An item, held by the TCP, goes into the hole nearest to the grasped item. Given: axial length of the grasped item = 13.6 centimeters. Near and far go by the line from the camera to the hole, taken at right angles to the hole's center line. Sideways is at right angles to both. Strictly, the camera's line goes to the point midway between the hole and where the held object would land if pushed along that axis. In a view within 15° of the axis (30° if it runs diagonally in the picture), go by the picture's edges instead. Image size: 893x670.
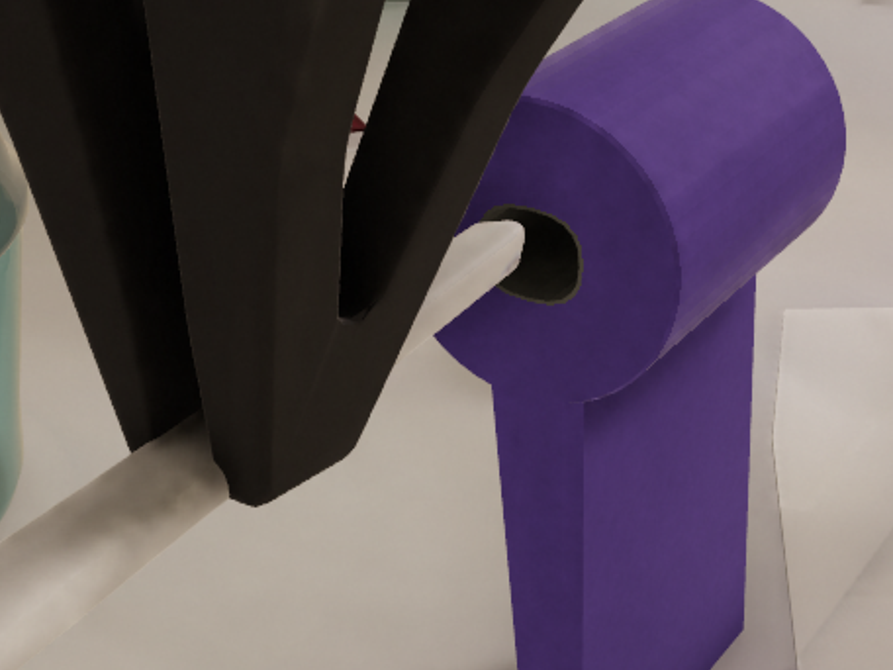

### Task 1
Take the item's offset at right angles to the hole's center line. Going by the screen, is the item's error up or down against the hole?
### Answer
The error is up on the screen.

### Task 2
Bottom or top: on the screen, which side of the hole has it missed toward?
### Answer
top

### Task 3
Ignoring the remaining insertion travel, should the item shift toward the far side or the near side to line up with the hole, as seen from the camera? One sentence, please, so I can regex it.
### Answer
It should shift toward the far side.

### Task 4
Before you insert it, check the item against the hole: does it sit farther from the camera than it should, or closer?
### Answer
Closer

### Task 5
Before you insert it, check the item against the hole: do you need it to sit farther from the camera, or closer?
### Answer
Farther
